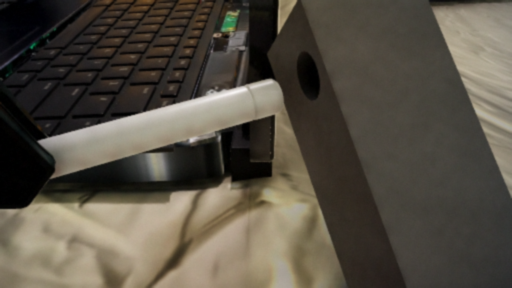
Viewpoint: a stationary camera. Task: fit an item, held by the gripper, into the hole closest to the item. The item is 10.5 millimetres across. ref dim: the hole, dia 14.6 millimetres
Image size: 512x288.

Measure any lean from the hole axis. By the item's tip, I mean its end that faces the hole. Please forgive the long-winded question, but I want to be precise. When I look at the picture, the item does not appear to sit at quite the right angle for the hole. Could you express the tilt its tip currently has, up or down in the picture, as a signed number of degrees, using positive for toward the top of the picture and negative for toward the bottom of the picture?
+1.7°

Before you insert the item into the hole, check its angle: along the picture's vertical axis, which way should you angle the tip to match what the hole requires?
Down

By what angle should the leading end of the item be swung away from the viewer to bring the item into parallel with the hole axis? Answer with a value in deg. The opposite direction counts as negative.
+0.2

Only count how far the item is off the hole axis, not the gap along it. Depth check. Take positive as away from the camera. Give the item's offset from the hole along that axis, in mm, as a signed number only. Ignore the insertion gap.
+3.9

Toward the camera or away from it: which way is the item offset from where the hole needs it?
Away
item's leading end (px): (278, 94)
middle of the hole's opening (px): (307, 76)
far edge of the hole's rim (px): (298, 78)

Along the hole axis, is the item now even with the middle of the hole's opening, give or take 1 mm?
no
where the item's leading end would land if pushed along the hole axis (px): (305, 88)
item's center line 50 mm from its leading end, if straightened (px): (107, 136)
